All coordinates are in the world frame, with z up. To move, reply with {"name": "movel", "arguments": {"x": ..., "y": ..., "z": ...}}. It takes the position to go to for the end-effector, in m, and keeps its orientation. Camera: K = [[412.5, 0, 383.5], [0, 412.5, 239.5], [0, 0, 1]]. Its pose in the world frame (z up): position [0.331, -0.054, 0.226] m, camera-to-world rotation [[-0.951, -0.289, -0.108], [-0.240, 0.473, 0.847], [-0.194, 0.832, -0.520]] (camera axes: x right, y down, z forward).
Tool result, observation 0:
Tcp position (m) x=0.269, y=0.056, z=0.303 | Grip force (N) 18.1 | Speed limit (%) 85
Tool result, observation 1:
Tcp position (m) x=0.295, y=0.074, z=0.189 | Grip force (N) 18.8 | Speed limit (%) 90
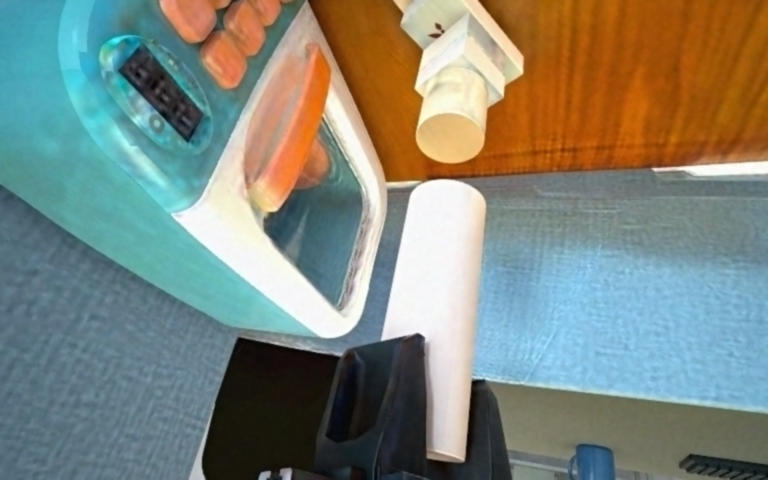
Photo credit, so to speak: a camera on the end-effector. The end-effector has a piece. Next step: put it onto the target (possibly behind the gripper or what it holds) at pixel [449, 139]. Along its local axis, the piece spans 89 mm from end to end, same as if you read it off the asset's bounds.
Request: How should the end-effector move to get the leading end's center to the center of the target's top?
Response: {"name": "movel", "arguments": {"x": 0.298, "y": 0.073, "z": 0.156}}
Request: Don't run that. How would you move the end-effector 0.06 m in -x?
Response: {"name": "movel", "arguments": {"x": 0.235, "y": 0.074, "z": 0.189}}
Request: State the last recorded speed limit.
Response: 90%
